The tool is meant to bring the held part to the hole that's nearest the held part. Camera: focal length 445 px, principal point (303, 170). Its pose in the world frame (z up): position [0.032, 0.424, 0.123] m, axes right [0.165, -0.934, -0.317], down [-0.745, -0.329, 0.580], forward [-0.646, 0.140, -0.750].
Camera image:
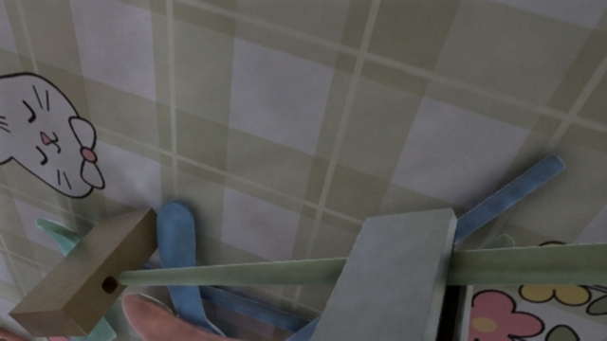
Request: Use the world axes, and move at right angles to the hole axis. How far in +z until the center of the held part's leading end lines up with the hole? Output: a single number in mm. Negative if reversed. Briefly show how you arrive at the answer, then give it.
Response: Move down in the image ≈ 2.0 mm, along [-0.58, -0.46, 0.67]
Move away from the camera ≈ -2.3 mm, along [-0.53, -0.42, -0.74]
z: 2.0 × 0.67 + -2.3 × -0.74 = 3.0 mm
Answer: 3.0
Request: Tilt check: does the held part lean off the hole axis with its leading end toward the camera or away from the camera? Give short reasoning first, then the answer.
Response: Leading end at (122, 278)
50 mm back along its center line: (207, 275)
If it were straight, that would be at (212, 266)
The difference has a component of 5.5 px toward the camera
At about 2.08 px/mm, that's 5.5 / 2.08 = 2.6 mm
Its rear end leans asin(2.6 / 50) = 3° that way, so its leading end points away from the camera
Answer: away
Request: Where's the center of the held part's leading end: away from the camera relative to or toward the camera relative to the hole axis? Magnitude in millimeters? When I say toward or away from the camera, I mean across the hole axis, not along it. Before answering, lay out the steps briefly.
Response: Leading end at (122, 278), hole at (109, 285)
Gap along the axis ≈ 5.2 mm
Pushed straight in, it lands at (114, 279)
Its miss has a component of 5.0 px away from the camera
Scale that way ≈ 2.21 px/mm
Offset = 5.0 / 2.21 = 2.3 mm
Answer: away, 2.3 mm
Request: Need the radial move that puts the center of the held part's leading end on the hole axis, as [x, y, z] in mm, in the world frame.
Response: [0.0, 0.0, 3.0]
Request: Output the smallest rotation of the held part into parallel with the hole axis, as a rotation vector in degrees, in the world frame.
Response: [3, 3, 0]
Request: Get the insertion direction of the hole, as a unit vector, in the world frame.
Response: [-0.62, 0.78, 0.00]
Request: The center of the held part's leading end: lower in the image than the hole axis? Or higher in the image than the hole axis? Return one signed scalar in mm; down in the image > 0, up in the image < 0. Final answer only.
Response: -2.0
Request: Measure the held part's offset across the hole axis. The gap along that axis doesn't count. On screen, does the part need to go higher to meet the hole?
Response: No
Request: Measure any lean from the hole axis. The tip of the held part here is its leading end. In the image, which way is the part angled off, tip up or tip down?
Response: Tip up
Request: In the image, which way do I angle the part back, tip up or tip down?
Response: Tip down
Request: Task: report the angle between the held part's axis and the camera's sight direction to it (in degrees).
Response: 33 deg
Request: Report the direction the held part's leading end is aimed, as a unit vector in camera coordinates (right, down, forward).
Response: [-0.81, 0.15, 0.56]
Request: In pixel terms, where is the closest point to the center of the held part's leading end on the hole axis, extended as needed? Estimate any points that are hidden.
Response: (117, 284)
